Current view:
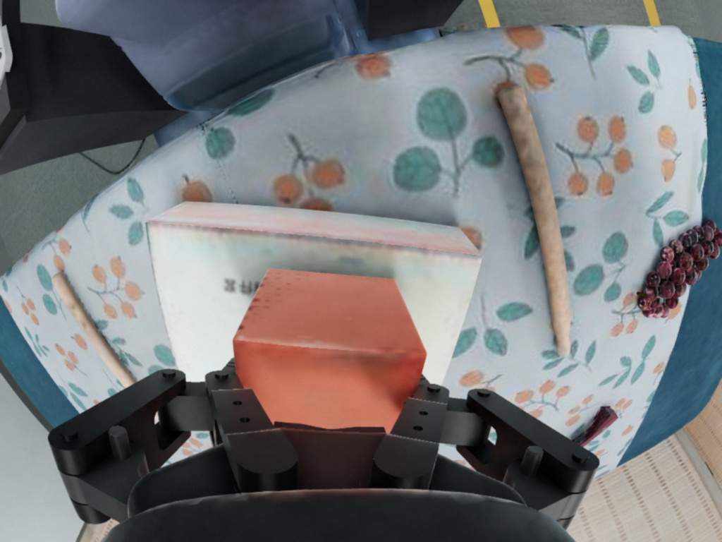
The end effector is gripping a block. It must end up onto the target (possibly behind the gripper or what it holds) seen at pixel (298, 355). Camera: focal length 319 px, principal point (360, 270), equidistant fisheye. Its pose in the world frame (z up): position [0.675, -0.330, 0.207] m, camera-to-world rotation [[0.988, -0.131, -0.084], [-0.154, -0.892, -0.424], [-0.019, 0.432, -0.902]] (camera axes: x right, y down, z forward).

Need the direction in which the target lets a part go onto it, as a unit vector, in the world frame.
[0.00, 0.00, -1.00]

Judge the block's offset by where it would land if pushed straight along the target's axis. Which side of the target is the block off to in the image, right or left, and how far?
Right, 13 mm

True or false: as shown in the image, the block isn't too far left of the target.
True

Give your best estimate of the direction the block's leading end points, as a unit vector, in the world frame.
[-0.10, -0.05, -0.99]

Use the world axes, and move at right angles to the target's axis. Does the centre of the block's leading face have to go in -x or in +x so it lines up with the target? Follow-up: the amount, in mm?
26 mm -x

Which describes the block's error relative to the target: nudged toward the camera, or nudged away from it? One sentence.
It's nudged toward the camera.

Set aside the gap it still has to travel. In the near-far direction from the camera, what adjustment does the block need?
Move it farther from the camera.

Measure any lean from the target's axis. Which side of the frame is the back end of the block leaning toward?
Right

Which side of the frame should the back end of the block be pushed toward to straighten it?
Left

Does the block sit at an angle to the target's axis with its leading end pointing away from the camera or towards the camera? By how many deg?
5 degrees away

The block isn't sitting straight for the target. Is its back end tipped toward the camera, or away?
Toward

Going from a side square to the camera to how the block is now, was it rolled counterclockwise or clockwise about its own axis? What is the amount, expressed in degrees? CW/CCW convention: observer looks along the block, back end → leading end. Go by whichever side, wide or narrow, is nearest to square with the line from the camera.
3 degrees clockwise

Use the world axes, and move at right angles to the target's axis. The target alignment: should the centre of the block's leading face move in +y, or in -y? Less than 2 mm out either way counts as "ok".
-y
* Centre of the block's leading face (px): (327, 328)
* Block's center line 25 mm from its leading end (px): (326, 354)
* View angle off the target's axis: 42 degrees
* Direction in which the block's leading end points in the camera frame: [-0.08, -0.37, 0.93]
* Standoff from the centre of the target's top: 9 mm
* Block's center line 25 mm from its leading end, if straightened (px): (321, 357)
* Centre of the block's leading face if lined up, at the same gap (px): (295, 364)
